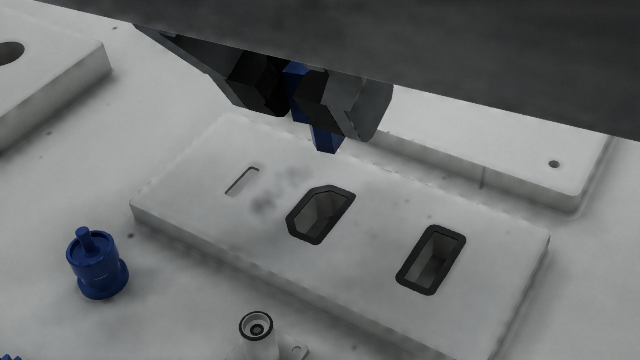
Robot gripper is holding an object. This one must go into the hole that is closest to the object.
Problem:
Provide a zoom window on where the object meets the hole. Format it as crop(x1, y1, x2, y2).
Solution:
crop(190, 70, 400, 280)
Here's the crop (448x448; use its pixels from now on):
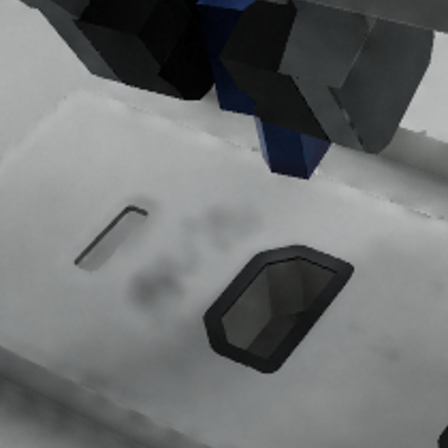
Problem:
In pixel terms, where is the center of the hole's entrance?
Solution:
[273, 302]
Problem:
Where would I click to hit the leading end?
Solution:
[309, 132]
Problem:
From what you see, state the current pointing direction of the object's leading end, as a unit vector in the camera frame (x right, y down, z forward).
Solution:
[0.15, 0.72, 0.68]
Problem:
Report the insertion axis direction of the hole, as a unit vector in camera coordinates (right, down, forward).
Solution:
[0.07, 0.71, 0.70]
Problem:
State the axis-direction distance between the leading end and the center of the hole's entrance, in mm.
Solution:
22.3 mm
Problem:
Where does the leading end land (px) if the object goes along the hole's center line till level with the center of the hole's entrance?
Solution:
[317, 249]
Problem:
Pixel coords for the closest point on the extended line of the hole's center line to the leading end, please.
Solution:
[260, 184]
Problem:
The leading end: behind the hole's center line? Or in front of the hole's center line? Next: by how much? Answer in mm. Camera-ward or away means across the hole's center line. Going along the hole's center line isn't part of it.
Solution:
Behind, 9.4 mm
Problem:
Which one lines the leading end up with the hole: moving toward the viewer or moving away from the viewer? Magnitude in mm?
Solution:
Toward, 9.4 mm
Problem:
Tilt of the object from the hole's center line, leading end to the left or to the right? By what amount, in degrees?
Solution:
Right, 4.7 degrees
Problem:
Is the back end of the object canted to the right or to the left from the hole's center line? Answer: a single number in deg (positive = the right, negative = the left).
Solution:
-4.7
